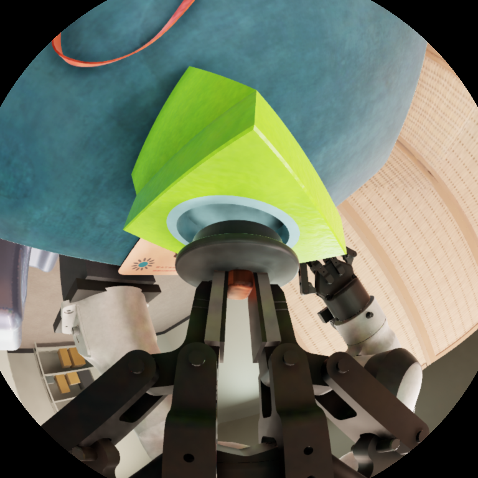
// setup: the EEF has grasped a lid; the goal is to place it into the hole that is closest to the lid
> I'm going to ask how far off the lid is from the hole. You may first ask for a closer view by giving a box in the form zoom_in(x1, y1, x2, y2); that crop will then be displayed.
zoom_in(120, 150, 380, 410)
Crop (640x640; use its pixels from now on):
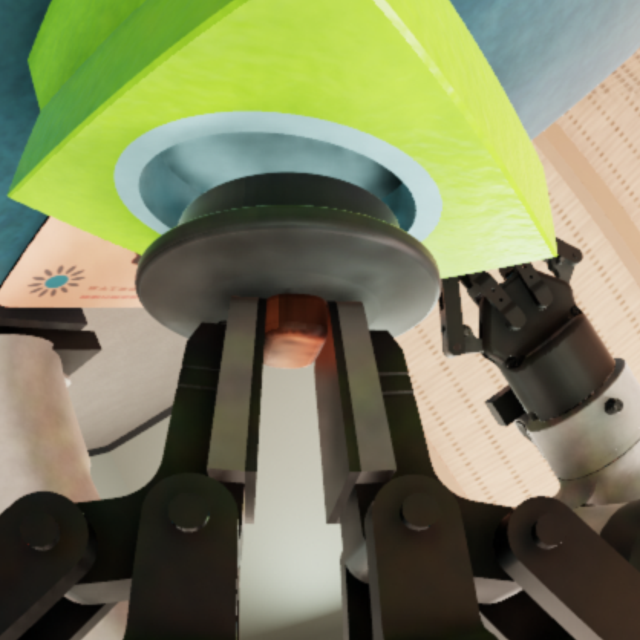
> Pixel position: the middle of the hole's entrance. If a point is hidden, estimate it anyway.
(275, 214)
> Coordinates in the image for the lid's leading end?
(288, 244)
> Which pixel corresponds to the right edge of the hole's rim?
(410, 228)
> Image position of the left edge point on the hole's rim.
(142, 199)
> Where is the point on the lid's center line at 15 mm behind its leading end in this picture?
(287, 306)
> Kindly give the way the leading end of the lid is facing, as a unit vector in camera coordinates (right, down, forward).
[0.01, -0.82, 0.58]
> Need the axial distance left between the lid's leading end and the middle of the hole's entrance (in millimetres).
7.0
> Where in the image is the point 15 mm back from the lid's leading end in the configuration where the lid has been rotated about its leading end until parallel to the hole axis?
(281, 310)
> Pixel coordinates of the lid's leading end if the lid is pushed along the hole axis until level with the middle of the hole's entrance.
(291, 215)
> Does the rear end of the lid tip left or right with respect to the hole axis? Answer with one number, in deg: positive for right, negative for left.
4
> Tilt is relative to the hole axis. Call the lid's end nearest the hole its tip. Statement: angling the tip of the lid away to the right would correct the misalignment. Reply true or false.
true
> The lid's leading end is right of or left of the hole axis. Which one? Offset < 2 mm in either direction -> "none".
Right
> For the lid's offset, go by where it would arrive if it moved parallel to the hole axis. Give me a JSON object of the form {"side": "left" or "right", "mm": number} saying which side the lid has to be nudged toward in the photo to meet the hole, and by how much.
{"side": "left", "mm": 3.6}
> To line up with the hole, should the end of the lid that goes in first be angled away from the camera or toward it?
toward
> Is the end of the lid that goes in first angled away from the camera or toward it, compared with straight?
away
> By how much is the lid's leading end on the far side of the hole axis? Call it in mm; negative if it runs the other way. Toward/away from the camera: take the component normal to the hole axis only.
-0.3
